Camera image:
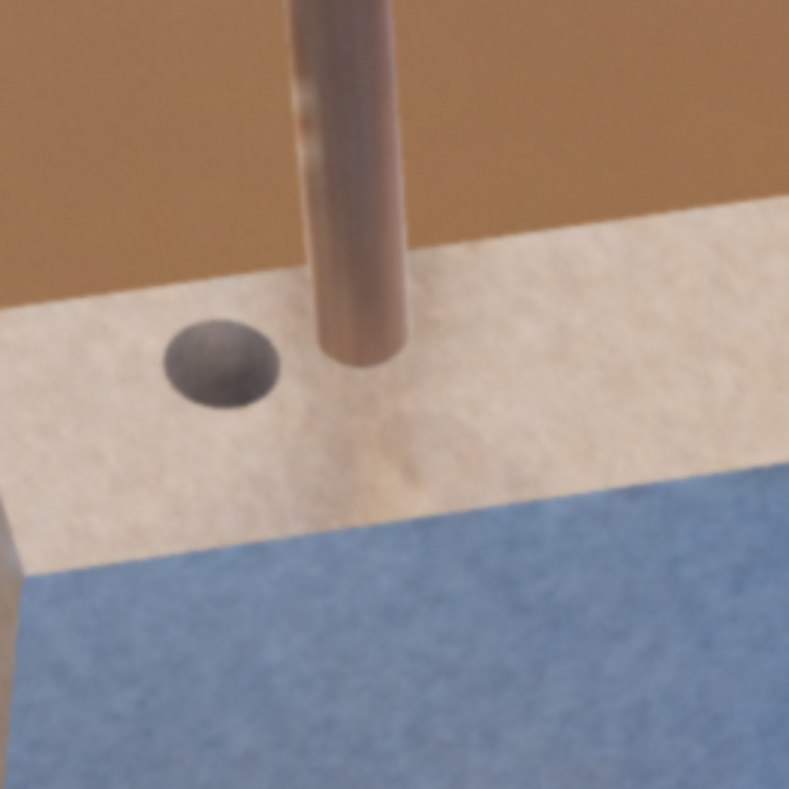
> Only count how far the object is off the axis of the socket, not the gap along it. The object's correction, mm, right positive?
-8.1 mm
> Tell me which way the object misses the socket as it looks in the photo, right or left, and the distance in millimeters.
Right, 8.1 millimeters
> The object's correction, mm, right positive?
-8.1 mm
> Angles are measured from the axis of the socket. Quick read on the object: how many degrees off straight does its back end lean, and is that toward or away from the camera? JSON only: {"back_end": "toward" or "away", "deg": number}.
{"back_end": "away", "deg": 4}
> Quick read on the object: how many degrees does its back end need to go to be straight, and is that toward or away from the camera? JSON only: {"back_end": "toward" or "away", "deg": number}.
{"back_end": "toward", "deg": 4}
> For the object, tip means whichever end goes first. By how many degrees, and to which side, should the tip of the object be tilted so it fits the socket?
8° to the left
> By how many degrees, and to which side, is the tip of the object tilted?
8° to the right
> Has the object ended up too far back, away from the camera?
No
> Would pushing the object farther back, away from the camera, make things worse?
No
